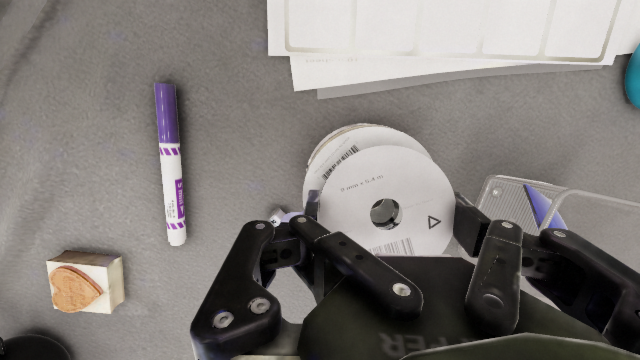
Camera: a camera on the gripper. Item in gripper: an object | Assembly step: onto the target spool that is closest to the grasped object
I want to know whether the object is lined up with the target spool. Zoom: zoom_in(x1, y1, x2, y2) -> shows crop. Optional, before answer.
zoom_in(240, 30, 530, 320)
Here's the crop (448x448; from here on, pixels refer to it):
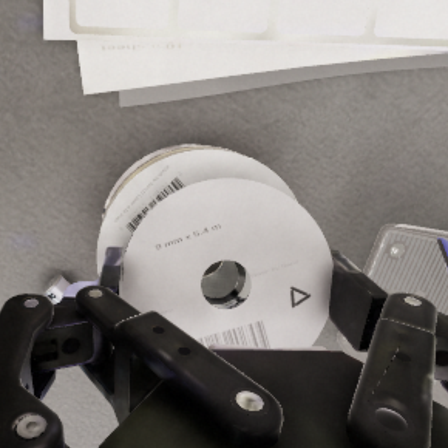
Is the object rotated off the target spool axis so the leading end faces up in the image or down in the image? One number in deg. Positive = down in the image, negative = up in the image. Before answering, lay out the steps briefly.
Leading end at [215, 275]
10 mm back along its center line: [220, 280]
If it were straight, that would be at [222, 285]
The difference has a component of 4.0 px up in the image
At about 2.24 px/mm, that's 4.0 / 2.24 = 1.8 mm
Its rear end leans asin(1.8 / 10) = 10° that way, so its leading end points down in the image
Final answer: +10
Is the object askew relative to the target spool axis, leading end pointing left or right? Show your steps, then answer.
Leading end at [215, 275]
10 mm back along its center line: [220, 280]
If it were straight, that would be at [222, 285]
The difference has a component of 1.7 px left
At about 2.39 px/mm, that's 1.7 / 2.39 = 0.7 mm
Its rear end leans asin(0.7 / 10) = 4° that way, so its leading end points right
Final answer: right
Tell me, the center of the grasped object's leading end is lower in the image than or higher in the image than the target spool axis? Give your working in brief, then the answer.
Leading end at [215, 275], target spool at [202, 257]
Gap along the axis ≈ 12.5 mm
Pushed straight on, it lands at [208, 265]
Its miss has a component of 7.9 px down in the image
Scale that way ≈ 2.0 px/mm
Offset = 7.9 / 2.0 = 4.0 mm
Final answer: lower
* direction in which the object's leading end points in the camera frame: [0.04, -0.10, 0.99]
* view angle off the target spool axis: 24°
